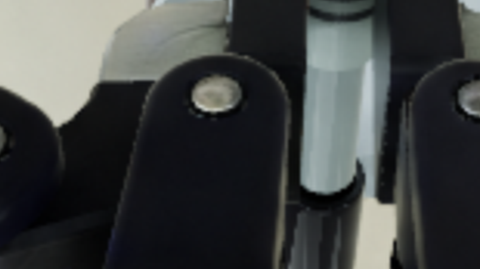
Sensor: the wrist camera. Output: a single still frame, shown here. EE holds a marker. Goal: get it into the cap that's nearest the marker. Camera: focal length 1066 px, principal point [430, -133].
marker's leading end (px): [325, 168]
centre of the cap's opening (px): [323, 175]
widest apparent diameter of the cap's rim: 68 px
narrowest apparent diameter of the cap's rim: 54 px
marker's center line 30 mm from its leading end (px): [336, 19]
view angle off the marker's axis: 39 deg
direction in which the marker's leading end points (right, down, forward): [-0.11, 0.82, 0.56]
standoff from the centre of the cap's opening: 3.8 mm
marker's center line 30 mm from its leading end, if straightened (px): [339, 18]
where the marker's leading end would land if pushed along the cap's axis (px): [323, 185]
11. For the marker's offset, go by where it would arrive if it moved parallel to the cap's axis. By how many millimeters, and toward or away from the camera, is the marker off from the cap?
1.9 mm toward the camera.
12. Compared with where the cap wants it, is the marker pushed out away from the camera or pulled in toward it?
Pulled in
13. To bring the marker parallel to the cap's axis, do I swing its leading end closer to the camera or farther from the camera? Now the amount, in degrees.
0 deg
